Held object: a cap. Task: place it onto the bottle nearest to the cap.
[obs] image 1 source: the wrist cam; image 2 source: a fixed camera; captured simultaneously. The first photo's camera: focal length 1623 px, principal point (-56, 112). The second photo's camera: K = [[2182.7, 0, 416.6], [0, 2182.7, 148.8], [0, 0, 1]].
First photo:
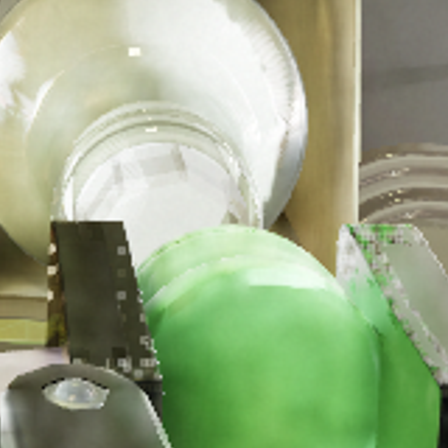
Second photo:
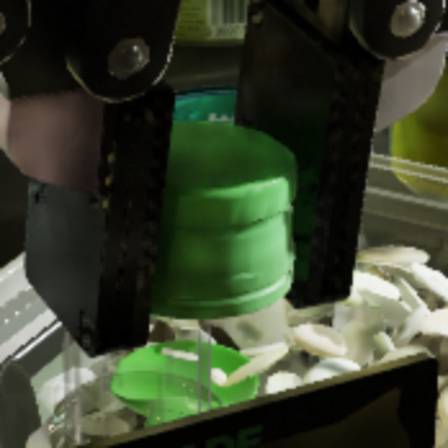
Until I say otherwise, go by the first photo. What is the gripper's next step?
Tilt the cap's rear end 4 degrees to the left, pivoting on its leading end. Move the cap 3 mm to the left and 7 mm toward the viewer. Then slide it straight on.
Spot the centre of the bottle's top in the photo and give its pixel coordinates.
(167, 259)
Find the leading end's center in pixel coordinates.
(225, 342)
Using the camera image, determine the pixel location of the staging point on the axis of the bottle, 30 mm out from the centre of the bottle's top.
(192, 357)
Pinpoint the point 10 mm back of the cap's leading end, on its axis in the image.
(242, 374)
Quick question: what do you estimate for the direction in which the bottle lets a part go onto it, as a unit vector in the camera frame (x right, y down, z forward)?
[0.06, -0.21, 0.98]
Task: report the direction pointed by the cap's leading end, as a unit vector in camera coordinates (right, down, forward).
[0.01, -0.17, 0.99]
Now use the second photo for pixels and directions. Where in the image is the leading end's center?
(194, 278)
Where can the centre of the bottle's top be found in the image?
(137, 332)
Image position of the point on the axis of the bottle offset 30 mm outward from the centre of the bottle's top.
(133, 125)
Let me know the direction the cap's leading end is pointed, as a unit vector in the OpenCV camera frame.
[-0.06, 0.93, 0.36]
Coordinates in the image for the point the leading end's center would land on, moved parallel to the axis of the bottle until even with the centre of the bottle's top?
(195, 341)
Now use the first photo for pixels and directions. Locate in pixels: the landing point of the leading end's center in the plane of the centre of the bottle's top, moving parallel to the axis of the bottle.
(216, 312)
